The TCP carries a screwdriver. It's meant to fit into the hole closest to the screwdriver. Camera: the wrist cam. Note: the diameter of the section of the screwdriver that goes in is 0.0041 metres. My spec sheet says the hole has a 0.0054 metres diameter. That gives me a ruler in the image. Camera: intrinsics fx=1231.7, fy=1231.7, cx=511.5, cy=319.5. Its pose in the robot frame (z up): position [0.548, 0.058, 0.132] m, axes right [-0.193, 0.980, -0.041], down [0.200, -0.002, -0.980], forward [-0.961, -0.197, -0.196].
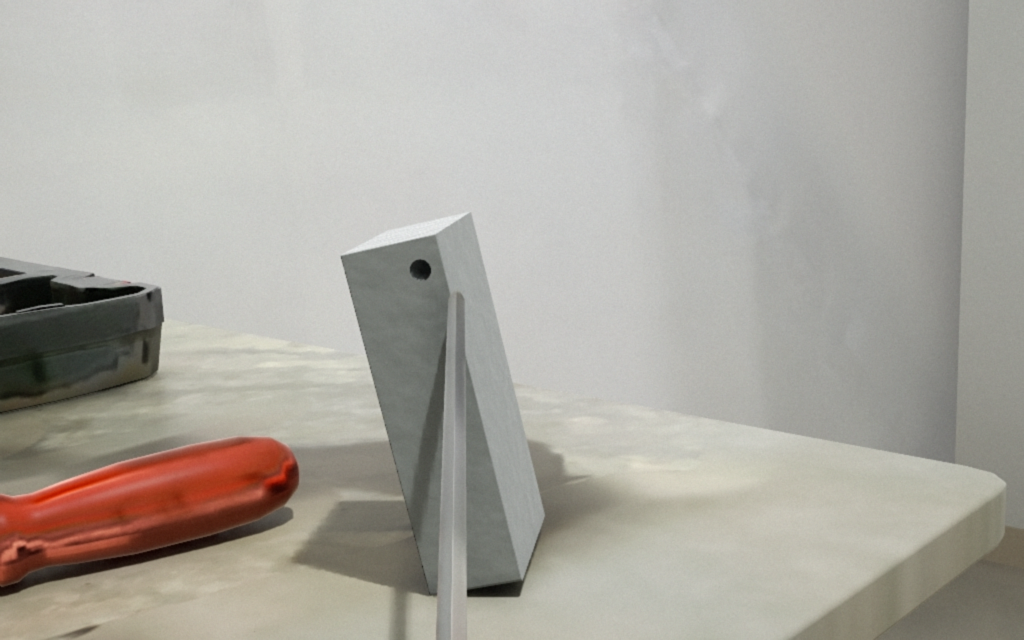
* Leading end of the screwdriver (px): (456, 292)
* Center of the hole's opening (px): (420, 270)
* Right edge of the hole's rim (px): (431, 270)
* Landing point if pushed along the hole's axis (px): (457, 291)
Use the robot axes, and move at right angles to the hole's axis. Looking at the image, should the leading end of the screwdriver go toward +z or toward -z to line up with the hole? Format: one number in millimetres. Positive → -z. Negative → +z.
-5.4
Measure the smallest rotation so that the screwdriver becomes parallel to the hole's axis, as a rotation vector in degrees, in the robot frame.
[0, -8, -10]
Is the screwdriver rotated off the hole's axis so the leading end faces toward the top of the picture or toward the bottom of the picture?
Up
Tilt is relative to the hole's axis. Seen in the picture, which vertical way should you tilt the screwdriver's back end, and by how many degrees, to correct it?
Up, 8°
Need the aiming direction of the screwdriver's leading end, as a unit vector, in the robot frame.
[-0.96, -0.22, 0.14]
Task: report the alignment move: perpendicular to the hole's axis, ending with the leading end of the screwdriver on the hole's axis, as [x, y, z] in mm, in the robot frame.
[0.4, -9.1, 5.4]
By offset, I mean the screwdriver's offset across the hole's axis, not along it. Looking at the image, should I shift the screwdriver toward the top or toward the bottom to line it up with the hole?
Shift it toward the top of the image.
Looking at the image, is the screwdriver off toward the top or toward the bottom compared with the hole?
It's off toward the bottom of the image.
